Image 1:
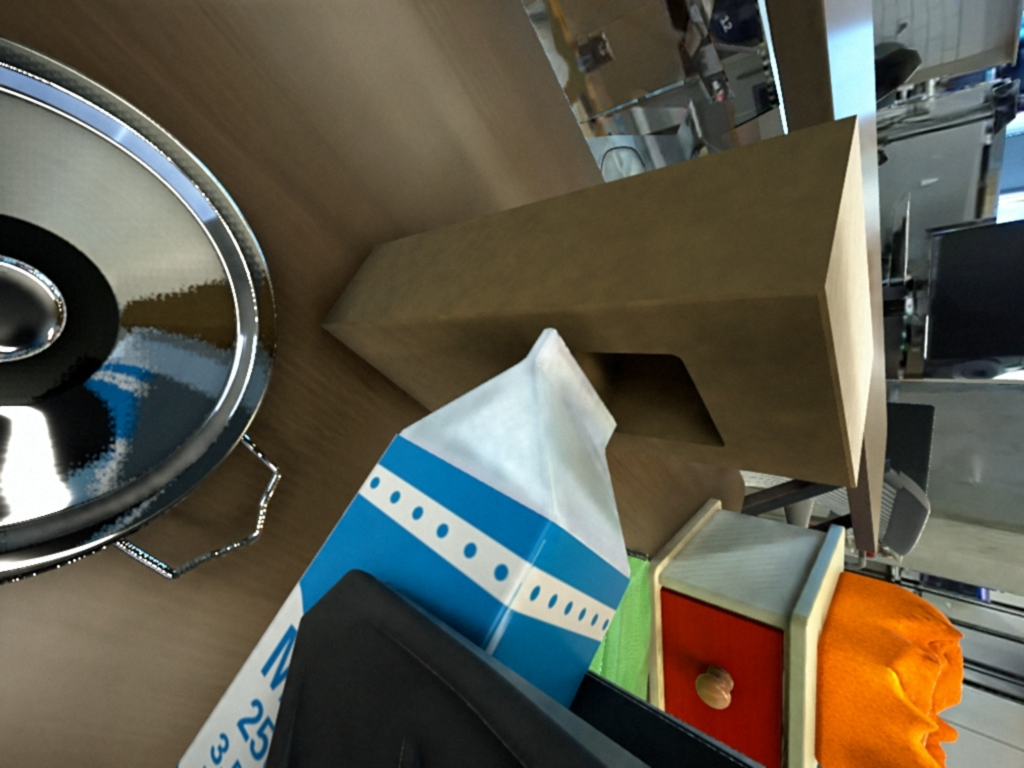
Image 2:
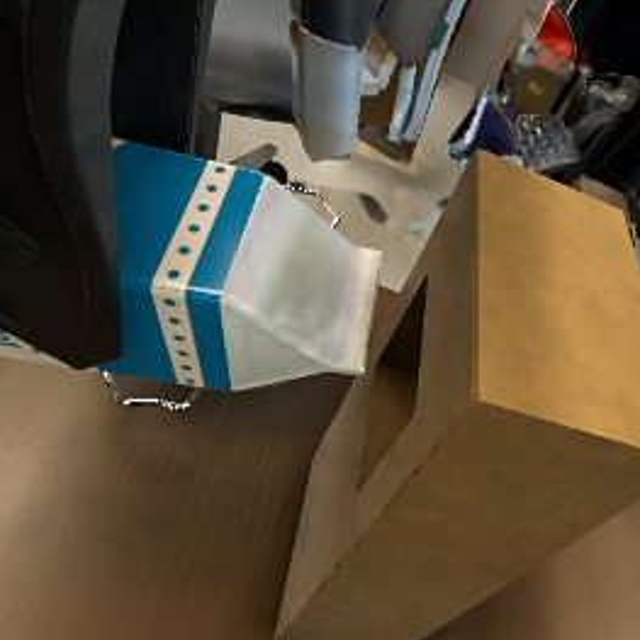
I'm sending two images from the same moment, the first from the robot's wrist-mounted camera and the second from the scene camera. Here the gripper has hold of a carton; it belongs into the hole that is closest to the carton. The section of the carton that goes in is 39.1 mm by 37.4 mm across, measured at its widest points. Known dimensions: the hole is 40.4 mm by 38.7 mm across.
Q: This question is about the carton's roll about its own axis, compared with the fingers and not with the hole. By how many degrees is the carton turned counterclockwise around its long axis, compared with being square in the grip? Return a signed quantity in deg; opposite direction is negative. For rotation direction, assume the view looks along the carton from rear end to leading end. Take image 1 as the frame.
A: -7
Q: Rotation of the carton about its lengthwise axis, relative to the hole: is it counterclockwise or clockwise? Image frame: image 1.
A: Clockwise
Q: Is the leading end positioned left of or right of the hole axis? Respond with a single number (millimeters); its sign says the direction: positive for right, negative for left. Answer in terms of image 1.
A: -9.7
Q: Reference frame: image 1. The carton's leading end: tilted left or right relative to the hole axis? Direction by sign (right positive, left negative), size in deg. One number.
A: 7
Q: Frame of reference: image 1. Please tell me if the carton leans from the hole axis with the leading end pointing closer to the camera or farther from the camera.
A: Closer
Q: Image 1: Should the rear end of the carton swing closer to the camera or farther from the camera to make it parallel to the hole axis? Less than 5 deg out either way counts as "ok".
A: Closer
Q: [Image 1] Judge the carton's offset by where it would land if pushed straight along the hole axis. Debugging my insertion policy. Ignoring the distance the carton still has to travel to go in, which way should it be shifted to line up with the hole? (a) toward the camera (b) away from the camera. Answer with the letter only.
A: b
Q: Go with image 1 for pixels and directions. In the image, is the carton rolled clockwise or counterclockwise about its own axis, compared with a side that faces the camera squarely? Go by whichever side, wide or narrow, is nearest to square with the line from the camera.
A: Counterclockwise
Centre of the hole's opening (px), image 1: [625, 399]
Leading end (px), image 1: [587, 379]
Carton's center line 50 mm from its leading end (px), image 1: [461, 602]
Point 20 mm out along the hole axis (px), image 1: [599, 473]
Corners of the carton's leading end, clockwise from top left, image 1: [544, 325], [557, 328], [619, 421], [608, 417]
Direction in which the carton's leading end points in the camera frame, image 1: [0.50, -0.83, 0.25]
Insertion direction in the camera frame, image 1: [0.40, -0.84, 0.38]
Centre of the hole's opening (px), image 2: [391, 384]
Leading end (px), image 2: [374, 310]
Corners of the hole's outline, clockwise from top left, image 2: [428, 269], [416, 412], [355, 498], [375, 364]
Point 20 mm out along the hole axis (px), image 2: [306, 359]
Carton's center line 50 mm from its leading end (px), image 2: [162, 269]
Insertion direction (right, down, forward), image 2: [0.91, 0.29, 0.28]
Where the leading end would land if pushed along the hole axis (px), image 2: [401, 318]
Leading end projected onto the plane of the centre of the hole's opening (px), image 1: [597, 352]
